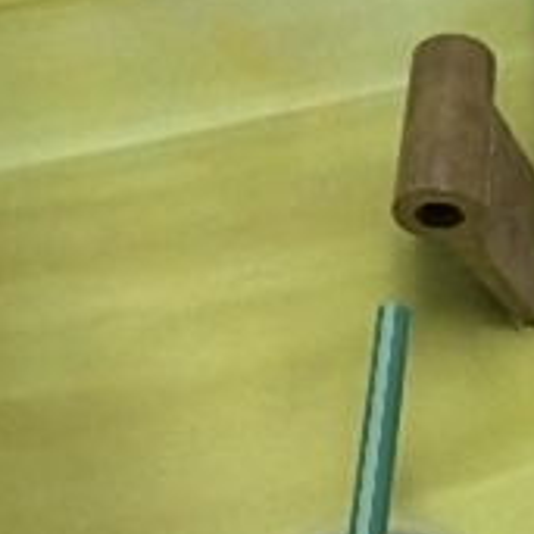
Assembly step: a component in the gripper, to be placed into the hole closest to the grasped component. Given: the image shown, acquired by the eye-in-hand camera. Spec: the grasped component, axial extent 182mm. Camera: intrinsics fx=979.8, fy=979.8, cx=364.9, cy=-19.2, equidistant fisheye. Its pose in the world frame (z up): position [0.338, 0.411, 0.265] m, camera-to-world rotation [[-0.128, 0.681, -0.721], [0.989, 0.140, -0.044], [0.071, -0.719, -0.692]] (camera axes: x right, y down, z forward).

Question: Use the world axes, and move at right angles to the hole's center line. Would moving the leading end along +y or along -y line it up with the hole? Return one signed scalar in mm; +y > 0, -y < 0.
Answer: 8.2
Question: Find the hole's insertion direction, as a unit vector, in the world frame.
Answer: [-1.00, 0.00, 0.00]
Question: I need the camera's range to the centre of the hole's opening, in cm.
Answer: 24.1 cm
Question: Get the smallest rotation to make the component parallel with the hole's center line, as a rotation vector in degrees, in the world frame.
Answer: [0, 3, -1]
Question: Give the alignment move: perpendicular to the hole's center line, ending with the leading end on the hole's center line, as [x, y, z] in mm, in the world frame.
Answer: [0.0, 8.2, -8.1]
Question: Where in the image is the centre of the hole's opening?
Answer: (439, 215)
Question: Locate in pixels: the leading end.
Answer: (394, 311)
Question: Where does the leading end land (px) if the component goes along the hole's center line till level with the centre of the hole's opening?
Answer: (409, 193)
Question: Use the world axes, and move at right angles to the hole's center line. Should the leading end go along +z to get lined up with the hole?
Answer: no
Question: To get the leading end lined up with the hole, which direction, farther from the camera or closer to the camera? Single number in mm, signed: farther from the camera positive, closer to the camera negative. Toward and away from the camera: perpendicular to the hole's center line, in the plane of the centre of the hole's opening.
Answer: 8.5
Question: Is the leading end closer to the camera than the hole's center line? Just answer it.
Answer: yes
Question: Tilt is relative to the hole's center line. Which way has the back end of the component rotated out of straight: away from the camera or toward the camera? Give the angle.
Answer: Toward the camera, 2.9°
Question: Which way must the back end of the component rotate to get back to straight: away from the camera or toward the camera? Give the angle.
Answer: Away from the camera, 2.9°
